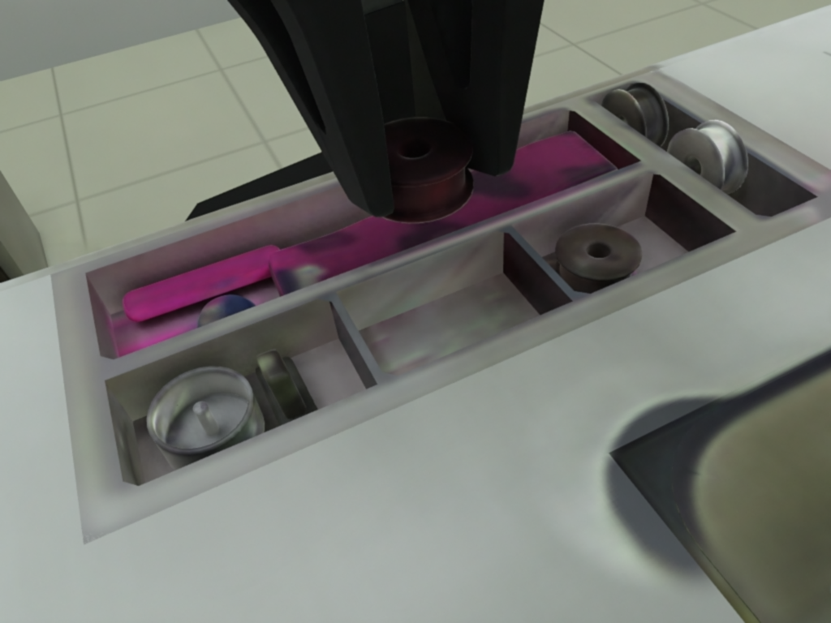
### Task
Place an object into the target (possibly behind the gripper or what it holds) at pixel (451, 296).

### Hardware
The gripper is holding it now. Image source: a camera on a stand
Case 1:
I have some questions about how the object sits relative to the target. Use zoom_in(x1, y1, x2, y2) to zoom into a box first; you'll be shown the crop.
zoom_in(190, 70, 640, 520)
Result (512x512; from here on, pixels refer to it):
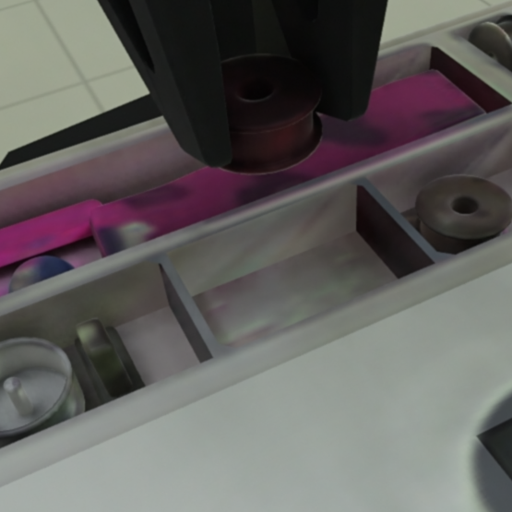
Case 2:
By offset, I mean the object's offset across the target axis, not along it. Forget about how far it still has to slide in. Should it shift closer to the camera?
No
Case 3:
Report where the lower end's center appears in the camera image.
(259, 134)
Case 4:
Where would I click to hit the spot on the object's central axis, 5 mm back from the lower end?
(256, 108)
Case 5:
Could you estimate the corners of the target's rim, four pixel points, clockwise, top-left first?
(165, 252), (357, 179), (436, 263), (223, 354)
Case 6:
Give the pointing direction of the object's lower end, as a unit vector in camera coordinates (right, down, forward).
[0.08, 0.68, 0.73]
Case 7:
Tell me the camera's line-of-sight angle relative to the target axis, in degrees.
44.9°
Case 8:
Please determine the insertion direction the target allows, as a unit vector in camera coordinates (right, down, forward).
[0.08, 0.69, 0.72]
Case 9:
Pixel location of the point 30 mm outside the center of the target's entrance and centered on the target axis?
(288, 130)
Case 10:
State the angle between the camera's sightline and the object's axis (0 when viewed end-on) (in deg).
53.9°
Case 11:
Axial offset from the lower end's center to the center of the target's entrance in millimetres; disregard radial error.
31.8 mm
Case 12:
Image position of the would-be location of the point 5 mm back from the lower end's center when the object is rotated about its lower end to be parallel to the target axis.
(256, 108)
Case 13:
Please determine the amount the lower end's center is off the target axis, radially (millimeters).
5.6 mm
